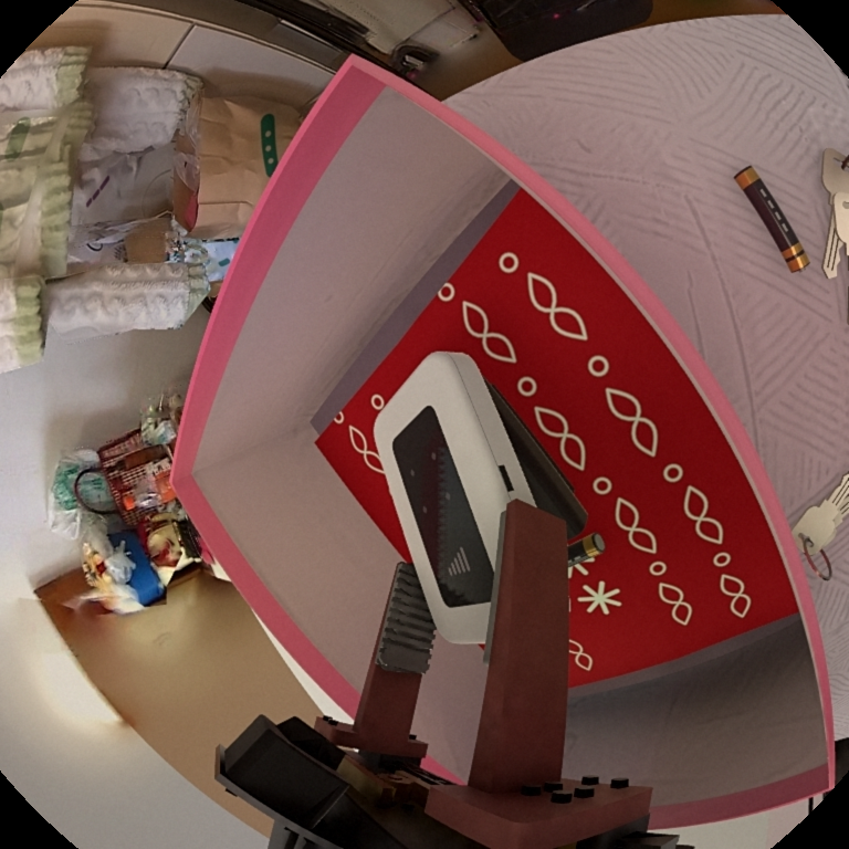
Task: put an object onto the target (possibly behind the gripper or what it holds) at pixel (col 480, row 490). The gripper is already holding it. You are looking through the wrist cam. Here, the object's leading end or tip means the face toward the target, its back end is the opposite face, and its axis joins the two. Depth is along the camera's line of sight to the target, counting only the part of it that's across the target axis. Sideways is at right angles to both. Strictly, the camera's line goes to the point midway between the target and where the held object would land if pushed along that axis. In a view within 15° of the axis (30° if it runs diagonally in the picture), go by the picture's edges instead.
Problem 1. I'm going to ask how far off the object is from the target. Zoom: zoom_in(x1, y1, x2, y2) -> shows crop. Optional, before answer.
zoom_in(250, 190, 710, 650)
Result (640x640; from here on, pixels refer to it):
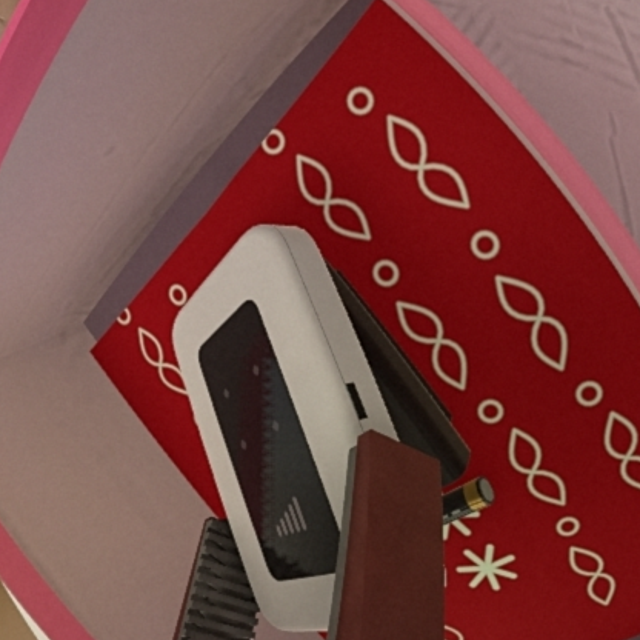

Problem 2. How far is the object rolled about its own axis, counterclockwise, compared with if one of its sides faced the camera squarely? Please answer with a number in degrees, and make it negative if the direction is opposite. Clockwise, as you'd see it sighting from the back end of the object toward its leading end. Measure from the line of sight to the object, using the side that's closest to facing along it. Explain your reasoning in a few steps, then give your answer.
Across its leading end, its midline runs from (247, 275) to (370, 610)
Square to the camera, that would run from (261, 262) to (351, 609)
So it's rolled about 8° counterclockwise
Answer: 8

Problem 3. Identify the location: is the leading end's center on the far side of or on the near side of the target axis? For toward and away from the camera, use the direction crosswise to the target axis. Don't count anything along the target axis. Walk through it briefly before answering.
Leading end at (307, 436), target at (320, 418)
Gap along the axis ≈ 25.7 mm
Pushed straight on, it lands at (342, 394)
Its miss has a component of 32.8 px to the near side
Scale that way ≈ 2.75 px/mm
Offset = 32.8 / 2.75 = 11.9 mm
Answer: Near side

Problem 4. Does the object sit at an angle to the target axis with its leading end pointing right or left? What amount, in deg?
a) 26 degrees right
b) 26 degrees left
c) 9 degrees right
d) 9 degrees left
a

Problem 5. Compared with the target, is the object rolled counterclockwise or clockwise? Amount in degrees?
2 degrees clockwise

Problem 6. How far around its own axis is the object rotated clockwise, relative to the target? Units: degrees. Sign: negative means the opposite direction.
2
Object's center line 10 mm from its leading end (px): (276, 444)
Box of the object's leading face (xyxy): [203, 213, 460, 614]
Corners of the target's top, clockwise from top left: (195, 359), (299, 266), (461, 481), (334, 537)
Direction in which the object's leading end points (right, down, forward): [0.81, -0.07, 0.58]
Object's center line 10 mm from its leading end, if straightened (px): (290, 455)
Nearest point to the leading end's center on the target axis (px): (283, 460)
